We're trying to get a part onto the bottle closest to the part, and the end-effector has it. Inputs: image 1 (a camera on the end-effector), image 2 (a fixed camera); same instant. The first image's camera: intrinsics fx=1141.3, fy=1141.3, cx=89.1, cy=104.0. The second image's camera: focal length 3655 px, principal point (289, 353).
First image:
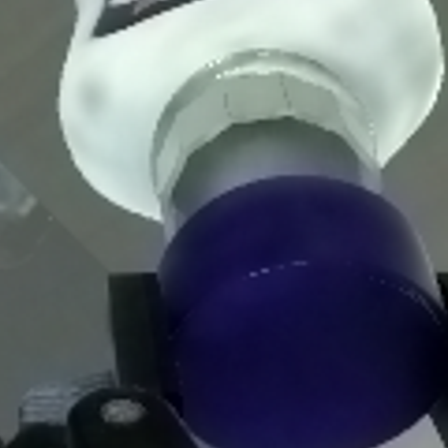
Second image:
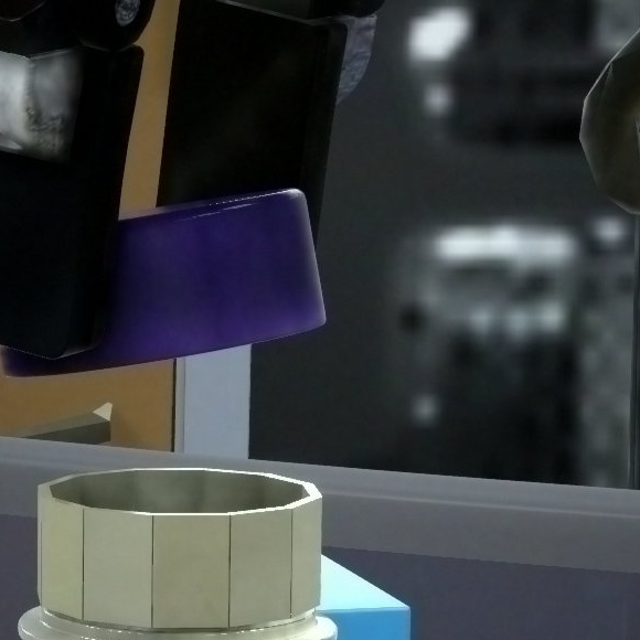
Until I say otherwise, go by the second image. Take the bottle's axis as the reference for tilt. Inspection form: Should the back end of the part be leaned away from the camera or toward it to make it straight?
The back end should be leaned 4° toward the camera.
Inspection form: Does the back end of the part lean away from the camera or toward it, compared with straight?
The back end leans 4° away from the camera.
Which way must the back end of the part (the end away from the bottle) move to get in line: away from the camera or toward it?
Toward it
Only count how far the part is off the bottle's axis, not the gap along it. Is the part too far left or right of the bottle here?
left
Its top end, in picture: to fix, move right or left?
right
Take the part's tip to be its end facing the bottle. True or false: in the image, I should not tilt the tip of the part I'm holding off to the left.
False
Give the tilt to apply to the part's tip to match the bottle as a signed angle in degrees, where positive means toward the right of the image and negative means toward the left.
-11°
